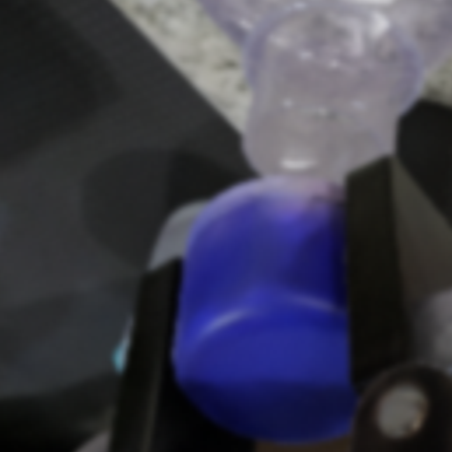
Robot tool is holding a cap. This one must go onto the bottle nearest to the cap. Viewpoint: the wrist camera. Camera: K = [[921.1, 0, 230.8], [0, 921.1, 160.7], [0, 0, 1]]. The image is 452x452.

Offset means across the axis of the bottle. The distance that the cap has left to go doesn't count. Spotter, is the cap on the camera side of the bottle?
Yes

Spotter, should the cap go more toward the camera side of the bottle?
No

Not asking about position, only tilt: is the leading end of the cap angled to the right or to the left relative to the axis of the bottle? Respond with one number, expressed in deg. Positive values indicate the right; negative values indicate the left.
-6

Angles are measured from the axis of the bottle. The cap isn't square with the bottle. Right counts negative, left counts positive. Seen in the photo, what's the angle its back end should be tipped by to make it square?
6°

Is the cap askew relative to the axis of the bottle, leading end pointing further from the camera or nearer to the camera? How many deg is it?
14° further

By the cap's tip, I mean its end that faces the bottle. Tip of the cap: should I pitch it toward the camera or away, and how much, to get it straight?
Toward, 14°
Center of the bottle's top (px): [316, 152]
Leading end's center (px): [290, 255]
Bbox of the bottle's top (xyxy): [242, 100, 393, 198]
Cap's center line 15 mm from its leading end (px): [288, 332]
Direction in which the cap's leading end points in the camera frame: [0.07, -0.61, 0.79]
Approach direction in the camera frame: [0.19, -0.77, 0.61]
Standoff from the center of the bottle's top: 23.5 mm
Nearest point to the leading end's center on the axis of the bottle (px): [295, 271]
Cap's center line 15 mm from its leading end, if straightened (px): [273, 346]
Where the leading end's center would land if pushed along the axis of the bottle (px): [312, 134]
